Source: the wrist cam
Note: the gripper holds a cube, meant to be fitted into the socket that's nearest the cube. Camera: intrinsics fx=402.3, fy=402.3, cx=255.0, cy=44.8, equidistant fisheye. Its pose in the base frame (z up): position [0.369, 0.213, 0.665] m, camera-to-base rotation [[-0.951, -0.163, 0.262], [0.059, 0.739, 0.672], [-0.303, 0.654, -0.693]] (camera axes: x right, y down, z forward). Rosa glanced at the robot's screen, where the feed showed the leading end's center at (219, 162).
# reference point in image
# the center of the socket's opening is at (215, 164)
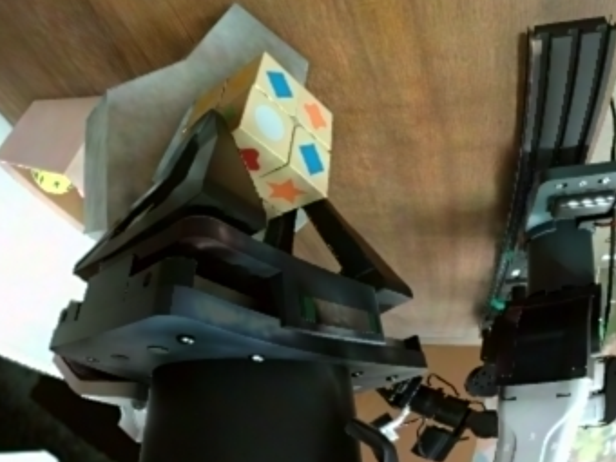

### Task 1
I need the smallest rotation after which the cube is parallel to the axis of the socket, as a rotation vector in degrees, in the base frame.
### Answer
[-9, 7, 6]
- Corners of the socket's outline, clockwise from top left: (194, 97), (268, 149), (238, 232), (151, 180)
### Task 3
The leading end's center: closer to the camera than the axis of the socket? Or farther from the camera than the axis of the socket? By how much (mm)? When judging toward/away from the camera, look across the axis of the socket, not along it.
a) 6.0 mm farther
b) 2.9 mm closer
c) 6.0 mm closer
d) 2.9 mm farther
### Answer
b
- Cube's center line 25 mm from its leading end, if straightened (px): (247, 149)
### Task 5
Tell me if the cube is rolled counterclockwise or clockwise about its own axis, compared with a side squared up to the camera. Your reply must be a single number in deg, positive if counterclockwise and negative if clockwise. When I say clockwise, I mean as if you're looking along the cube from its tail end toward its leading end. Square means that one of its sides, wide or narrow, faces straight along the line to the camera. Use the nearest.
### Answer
33.1
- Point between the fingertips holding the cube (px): (252, 150)
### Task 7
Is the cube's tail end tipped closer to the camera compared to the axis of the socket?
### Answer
No
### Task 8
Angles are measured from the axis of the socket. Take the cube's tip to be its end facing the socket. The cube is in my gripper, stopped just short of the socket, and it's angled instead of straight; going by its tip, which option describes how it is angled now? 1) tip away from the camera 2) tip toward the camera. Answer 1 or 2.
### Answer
2
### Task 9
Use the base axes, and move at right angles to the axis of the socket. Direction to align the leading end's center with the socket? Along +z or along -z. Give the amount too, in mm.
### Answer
2.3 mm -z
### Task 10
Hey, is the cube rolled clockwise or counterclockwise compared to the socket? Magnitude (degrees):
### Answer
0.6° clockwise
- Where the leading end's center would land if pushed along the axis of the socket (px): (211, 166)
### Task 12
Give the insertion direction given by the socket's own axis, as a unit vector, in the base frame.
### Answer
[0.65, 0.76, 0.00]
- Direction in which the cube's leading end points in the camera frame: [-0.69, 0.52, 0.51]
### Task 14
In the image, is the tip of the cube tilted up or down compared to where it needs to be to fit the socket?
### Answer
down
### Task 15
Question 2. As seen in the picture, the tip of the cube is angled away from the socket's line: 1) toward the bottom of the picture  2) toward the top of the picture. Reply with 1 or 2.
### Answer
1
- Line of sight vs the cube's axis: 46.3°
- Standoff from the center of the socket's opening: 8.4 mm
